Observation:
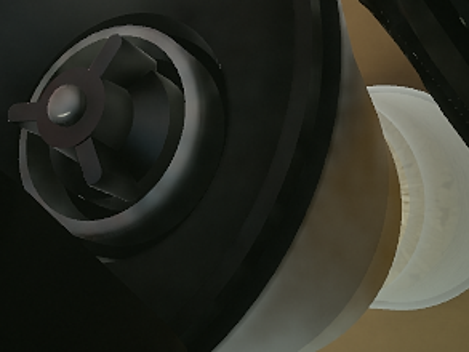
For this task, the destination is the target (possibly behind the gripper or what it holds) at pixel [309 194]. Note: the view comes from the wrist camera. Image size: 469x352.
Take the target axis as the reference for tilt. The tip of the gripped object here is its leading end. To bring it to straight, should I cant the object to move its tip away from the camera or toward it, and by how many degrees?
Tip away from the camera, 3.4°
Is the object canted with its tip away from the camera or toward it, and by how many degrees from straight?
Tip toward the camera, 3.4°
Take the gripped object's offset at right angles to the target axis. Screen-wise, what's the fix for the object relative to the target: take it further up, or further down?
Take it further up on the screen.
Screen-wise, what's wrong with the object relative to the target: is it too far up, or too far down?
It's too far down on the screen.
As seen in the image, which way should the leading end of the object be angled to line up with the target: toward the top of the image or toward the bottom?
top
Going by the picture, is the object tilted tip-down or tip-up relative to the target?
tip-down
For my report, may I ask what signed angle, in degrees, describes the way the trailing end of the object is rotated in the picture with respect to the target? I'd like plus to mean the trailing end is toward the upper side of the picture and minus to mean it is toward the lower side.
+13.0°
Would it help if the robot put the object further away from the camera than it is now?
No
